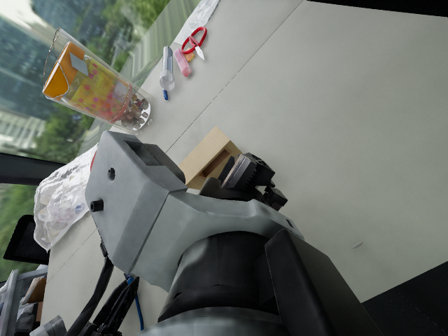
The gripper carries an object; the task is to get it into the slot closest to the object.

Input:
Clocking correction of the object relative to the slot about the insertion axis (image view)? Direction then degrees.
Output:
CW 13 deg
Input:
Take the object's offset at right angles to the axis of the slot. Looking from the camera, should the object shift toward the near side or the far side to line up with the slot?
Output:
Far side
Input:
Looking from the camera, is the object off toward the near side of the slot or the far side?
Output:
Near side
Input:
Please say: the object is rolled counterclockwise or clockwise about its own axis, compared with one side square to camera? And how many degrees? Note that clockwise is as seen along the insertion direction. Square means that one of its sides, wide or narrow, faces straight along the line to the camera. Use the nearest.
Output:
Counterclockwise, 21 degrees
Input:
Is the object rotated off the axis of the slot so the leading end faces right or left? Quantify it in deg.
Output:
Left, 12 degrees
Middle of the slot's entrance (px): x=214, y=164
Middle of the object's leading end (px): x=223, y=174
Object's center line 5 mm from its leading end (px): x=226, y=176
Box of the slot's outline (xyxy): [198, 148, 230, 177]
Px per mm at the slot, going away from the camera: 0.4
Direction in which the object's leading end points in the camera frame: [-0.71, -0.56, 0.42]
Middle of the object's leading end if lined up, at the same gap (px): x=226, y=179
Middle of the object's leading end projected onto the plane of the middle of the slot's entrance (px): x=210, y=158
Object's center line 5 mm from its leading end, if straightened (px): x=225, y=177
